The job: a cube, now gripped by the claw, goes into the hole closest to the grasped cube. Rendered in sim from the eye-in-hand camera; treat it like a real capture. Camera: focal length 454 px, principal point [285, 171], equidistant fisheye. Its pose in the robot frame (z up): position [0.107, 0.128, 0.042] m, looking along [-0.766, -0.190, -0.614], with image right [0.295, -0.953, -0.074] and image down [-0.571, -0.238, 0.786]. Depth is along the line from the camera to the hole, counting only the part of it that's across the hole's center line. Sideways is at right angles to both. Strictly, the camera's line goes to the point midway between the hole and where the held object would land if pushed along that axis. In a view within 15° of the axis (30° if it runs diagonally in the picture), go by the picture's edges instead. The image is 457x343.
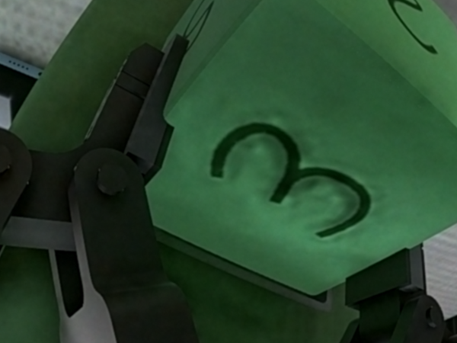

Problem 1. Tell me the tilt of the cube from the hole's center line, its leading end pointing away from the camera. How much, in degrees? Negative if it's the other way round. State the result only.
-1
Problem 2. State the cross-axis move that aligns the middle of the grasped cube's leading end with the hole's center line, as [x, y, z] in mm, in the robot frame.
[-4.3, -9.2, -3.6]
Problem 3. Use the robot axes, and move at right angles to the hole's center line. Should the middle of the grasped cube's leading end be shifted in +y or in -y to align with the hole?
-y
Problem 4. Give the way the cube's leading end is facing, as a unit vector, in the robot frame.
[-0.91, 0.40, 0.05]
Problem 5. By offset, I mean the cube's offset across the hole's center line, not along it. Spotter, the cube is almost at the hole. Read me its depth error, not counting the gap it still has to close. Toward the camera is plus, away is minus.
+8.7 mm
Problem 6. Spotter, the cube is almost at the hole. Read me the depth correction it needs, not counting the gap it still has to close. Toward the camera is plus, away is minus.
-8.7 mm
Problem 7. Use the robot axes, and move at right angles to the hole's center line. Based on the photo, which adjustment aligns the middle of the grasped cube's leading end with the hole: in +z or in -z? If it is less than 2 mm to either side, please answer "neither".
-z
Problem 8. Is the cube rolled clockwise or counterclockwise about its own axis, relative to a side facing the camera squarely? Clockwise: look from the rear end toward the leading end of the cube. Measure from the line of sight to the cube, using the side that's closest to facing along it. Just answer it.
Counterclockwise
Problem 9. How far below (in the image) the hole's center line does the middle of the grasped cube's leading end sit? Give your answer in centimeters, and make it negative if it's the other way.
-0.63
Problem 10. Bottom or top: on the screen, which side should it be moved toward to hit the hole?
bottom
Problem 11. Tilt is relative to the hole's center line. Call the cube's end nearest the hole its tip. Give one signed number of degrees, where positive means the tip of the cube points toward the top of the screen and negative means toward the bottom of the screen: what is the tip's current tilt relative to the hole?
-3
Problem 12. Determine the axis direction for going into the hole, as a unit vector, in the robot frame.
[-0.91, 0.42, 0.00]
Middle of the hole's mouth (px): [254, 172]
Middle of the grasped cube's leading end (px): [233, 163]
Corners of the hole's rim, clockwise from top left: [187, 47], [330, 146], [326, 305], [129, 216]
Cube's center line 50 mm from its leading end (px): [350, 70]
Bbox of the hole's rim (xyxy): [129, 47, 330, 305]
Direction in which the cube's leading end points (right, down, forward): [-0.66, 0.46, 0.60]
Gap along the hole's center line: 0.28 cm
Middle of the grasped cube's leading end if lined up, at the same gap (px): [259, 169]
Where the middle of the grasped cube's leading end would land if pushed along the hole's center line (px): [228, 167]
